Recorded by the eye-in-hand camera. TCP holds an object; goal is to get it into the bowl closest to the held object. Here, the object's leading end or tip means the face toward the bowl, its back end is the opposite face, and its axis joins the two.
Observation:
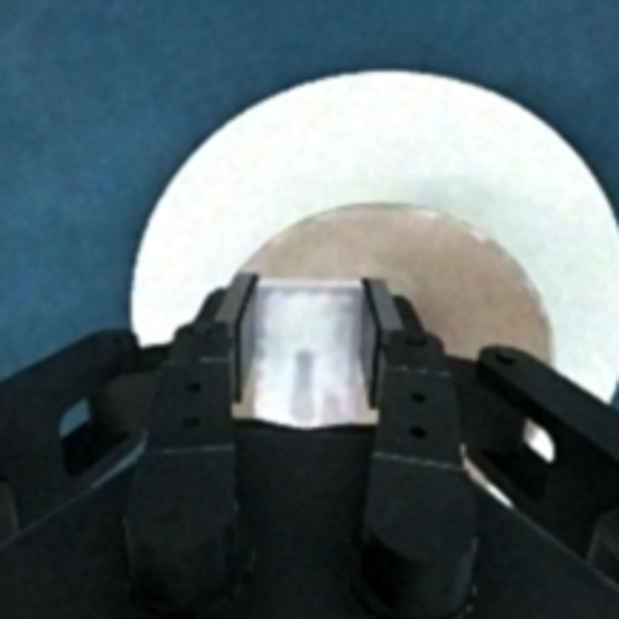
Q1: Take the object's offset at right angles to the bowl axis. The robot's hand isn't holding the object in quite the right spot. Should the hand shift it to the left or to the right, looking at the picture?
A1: It should shift it to the right.

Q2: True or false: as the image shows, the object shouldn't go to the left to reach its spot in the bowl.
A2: True

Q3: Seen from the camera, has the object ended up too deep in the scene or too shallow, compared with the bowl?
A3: Too shallow

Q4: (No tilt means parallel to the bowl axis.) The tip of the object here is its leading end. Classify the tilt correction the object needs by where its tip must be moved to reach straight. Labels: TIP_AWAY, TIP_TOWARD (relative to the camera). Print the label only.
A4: TIP_TOWARD
